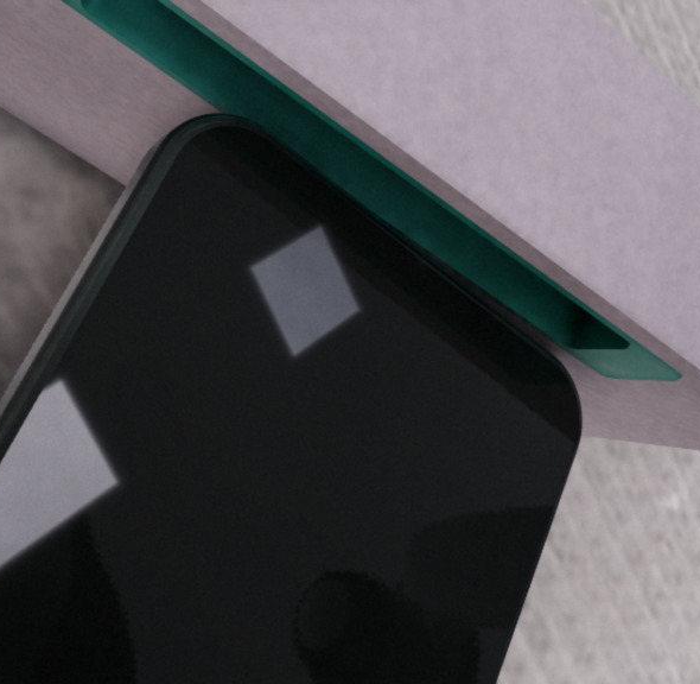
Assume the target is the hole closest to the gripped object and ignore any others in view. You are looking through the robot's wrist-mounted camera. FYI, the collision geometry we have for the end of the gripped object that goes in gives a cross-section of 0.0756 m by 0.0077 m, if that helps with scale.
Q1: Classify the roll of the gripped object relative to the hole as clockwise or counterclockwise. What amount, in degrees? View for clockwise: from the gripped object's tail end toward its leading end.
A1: clockwise, 5 degrees
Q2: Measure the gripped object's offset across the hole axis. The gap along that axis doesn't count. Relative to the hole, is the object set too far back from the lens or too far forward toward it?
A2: Too far back from the lens, 12.0 mm.
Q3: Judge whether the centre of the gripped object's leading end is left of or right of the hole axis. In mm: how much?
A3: right, 8.0 mm
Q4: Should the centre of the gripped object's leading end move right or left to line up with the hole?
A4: left
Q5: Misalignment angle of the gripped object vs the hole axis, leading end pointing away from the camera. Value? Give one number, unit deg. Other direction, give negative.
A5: 6
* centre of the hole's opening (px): [378, 190]
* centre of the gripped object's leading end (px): [414, 255]
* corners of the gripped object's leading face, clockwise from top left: [215, 117], [241, 100], [583, 372], [546, 373]
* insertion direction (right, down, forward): [0.44, -0.87, 0.20]
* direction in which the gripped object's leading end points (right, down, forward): [0.41, -0.86, 0.30]
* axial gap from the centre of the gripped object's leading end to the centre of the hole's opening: 1.3 mm
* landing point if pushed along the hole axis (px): [418, 248]
